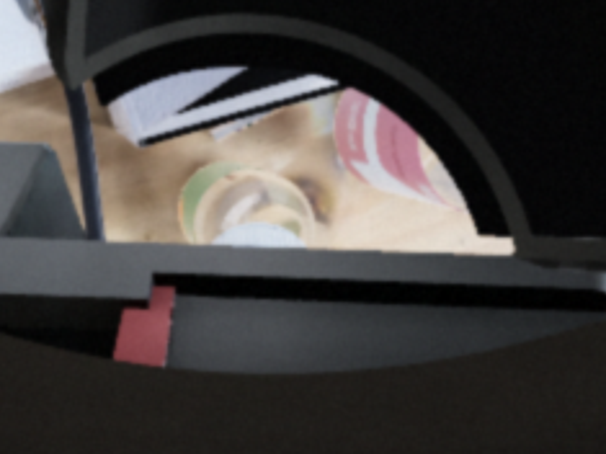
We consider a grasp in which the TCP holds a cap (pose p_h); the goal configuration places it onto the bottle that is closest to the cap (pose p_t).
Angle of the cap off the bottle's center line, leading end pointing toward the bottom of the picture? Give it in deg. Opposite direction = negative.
-2
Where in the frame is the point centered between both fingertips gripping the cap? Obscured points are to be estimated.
[259, 262]
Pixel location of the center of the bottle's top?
[295, 254]
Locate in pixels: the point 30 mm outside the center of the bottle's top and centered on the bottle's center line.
[334, 279]
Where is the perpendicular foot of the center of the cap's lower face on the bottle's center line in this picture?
[334, 279]
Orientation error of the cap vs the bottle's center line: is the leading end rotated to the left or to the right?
Right
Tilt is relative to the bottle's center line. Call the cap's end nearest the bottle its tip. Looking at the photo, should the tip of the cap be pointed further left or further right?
It should be pointed further left.
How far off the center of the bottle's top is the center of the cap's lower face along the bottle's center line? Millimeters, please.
30.0 mm
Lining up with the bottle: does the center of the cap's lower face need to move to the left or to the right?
Right
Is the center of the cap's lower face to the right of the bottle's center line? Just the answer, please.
No
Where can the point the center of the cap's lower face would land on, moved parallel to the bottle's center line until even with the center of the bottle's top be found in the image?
[228, 255]
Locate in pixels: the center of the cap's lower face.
[257, 281]
